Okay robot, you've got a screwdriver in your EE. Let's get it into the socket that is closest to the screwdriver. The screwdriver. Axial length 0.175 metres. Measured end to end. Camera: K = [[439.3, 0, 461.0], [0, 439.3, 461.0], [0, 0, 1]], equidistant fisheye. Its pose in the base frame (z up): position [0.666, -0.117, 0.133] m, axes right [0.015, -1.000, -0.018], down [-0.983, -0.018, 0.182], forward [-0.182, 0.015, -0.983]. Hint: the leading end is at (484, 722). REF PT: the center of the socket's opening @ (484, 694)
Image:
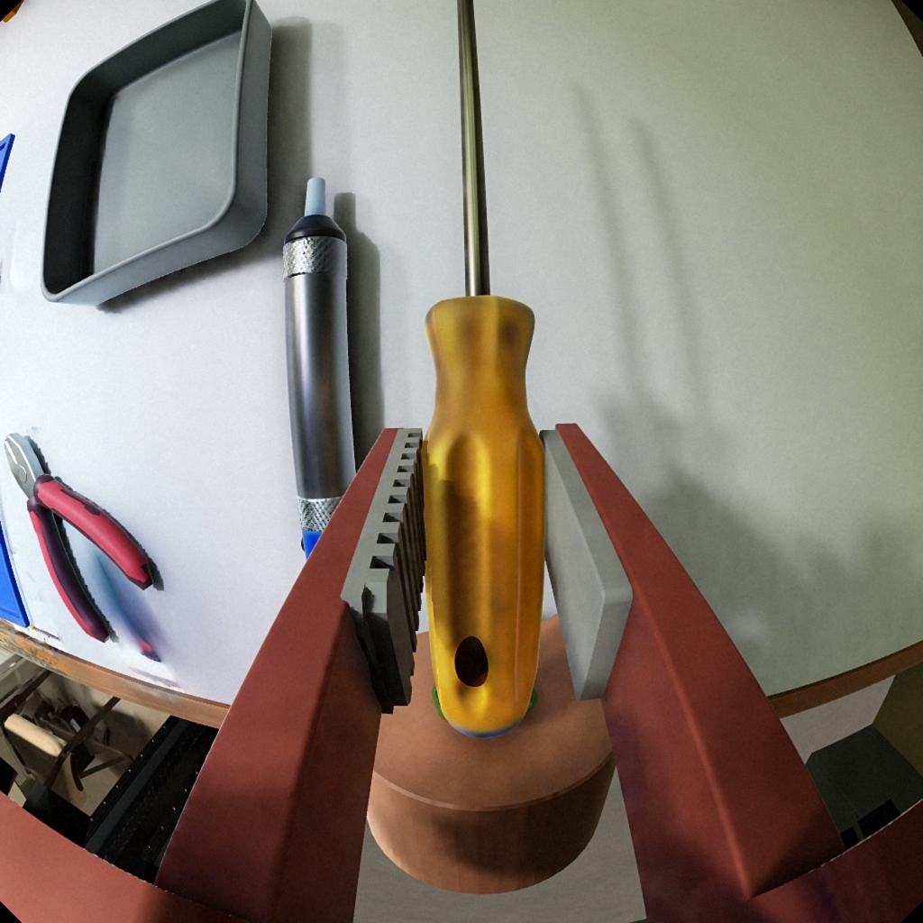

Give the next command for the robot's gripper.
Swing the screwdriver's back end 7° nearer to the camera, pivoting on its leading end. Shift the screwdriver 12 mm further from the camera. Then push it straight in.
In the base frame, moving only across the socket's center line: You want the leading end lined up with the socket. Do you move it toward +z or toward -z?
-z
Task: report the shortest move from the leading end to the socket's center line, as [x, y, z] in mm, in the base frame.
[0.0, -0.2, -12.2]
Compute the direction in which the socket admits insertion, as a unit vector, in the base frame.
[-1.00, -0.04, 0.00]
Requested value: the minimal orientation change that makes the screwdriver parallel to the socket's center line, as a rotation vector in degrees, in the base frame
[0, -7, 0]
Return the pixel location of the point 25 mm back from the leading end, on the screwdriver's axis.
(484, 610)
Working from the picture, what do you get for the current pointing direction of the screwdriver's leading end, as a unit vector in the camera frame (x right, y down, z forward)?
[0.02, 1.00, 0.06]
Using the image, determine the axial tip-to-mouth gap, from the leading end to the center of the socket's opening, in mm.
3 mm
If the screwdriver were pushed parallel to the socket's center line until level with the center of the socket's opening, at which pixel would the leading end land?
(484, 732)
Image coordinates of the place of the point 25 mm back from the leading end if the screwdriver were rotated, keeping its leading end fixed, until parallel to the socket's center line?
(484, 618)
